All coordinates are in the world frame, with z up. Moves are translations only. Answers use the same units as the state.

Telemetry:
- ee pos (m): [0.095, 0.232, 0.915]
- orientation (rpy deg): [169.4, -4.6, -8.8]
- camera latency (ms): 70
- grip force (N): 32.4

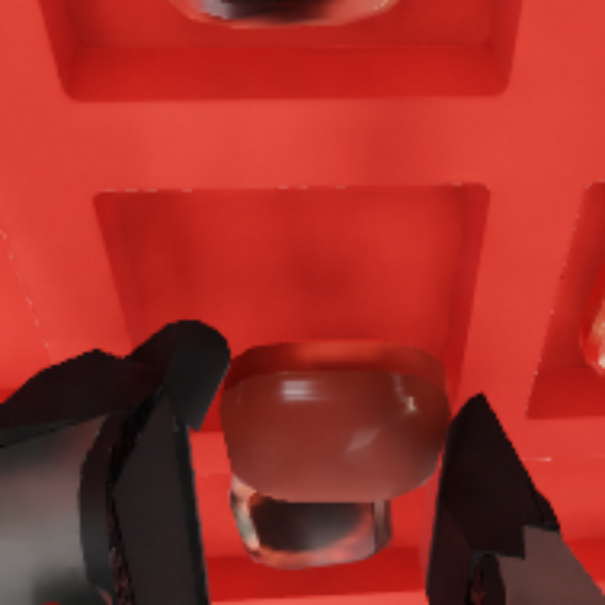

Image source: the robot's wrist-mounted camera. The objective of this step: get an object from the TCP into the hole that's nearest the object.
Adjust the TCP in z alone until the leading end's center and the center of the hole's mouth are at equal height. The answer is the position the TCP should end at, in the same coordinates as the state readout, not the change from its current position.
[0.095, 0.232, 0.907]
